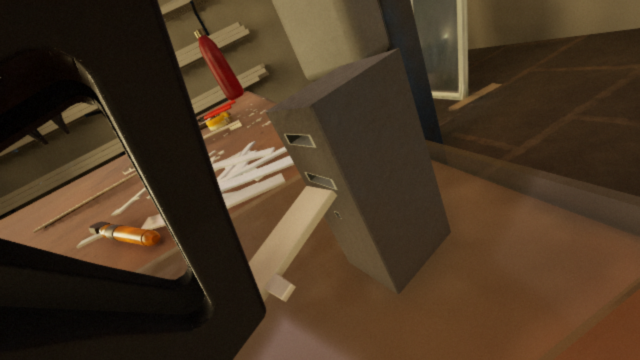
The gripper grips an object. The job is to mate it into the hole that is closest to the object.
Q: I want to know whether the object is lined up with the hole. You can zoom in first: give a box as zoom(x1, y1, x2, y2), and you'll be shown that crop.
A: zoom(180, 110, 380, 310)
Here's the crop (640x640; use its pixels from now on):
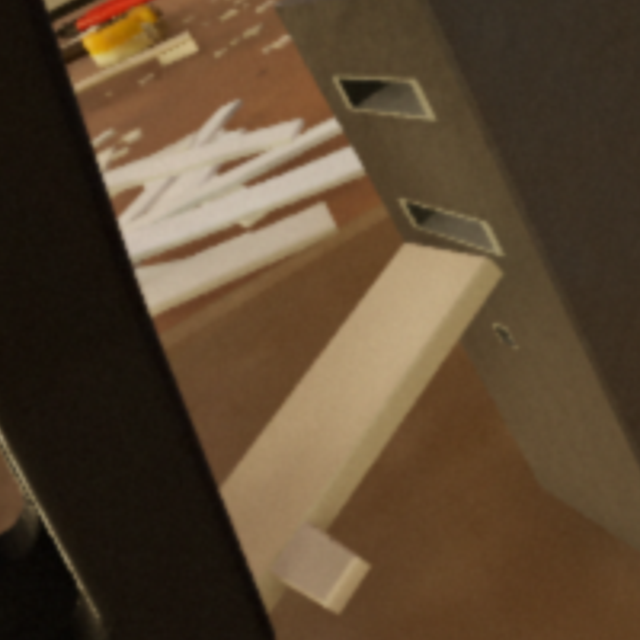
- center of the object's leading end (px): (451, 255)
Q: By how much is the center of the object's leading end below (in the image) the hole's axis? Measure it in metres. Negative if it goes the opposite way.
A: +0.0026
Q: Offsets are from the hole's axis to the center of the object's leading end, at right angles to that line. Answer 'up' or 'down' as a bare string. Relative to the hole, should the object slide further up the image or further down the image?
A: up
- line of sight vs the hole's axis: 69°
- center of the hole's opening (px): (447, 224)
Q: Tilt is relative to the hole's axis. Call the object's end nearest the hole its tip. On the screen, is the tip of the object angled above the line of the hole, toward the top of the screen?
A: Yes
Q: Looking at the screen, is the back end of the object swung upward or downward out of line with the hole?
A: downward
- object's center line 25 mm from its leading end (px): (293, 477)
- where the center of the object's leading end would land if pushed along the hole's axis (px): (460, 248)
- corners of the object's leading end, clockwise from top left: (405, 239), (488, 256), (503, 273), (420, 255)
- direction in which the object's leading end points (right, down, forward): [0.55, -0.76, 0.34]
